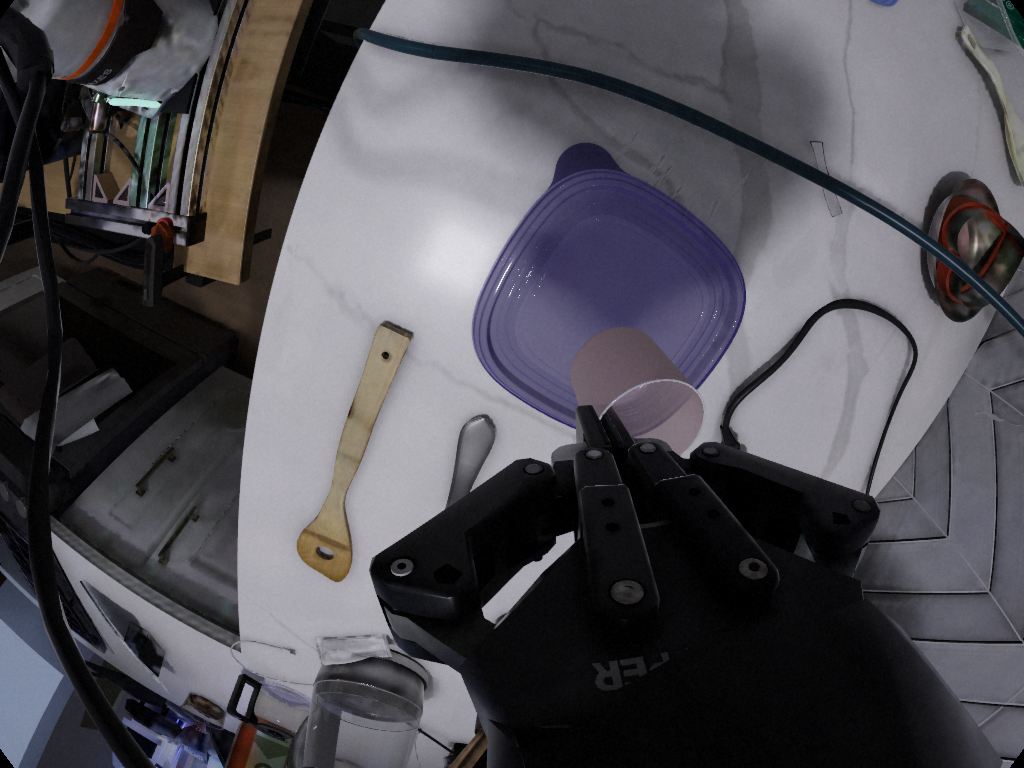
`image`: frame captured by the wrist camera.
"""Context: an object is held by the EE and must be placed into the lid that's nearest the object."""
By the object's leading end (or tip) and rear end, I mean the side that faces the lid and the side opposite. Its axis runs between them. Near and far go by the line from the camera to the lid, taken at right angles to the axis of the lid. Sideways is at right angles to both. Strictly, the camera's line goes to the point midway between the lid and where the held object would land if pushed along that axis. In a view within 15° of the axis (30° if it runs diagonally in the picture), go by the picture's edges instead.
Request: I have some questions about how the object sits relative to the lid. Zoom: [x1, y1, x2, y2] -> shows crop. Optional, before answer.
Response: [280, 10, 830, 560]
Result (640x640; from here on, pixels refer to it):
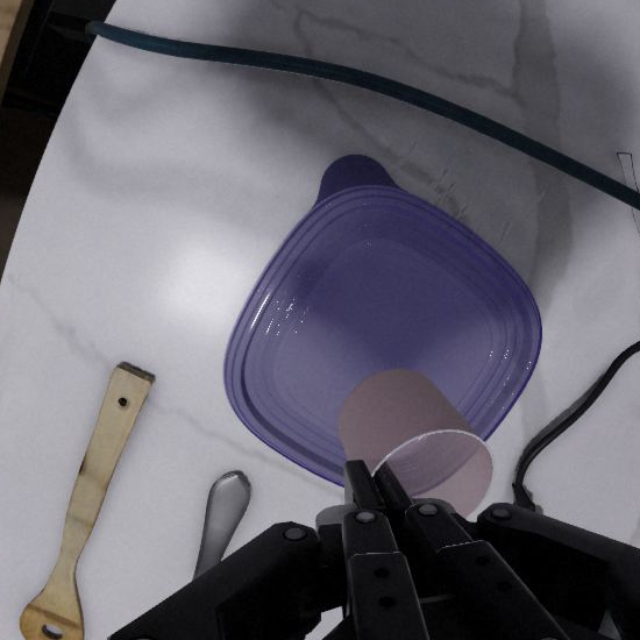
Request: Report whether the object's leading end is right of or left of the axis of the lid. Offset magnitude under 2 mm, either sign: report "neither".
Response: left
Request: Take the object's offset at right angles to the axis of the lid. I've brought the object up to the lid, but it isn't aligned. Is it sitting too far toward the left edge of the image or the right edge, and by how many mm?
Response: The left edge, 14.2 mm
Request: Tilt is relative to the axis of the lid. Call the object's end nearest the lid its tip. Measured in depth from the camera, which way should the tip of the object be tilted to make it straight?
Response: Away from the camera
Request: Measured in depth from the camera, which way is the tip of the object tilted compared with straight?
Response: Toward the camera
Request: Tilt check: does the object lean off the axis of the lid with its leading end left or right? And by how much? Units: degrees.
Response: 2° left
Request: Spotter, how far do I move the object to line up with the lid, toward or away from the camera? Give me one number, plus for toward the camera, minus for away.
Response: -13.8 mm
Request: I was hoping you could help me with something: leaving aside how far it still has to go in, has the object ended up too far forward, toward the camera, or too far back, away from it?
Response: forward
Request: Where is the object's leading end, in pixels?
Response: (389, 414)
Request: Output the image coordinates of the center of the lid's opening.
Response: (393, 362)
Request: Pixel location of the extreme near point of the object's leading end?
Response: (366, 376)
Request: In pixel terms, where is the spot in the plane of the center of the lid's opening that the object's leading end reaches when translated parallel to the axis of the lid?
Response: (359, 355)
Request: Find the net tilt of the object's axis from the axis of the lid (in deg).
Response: 10
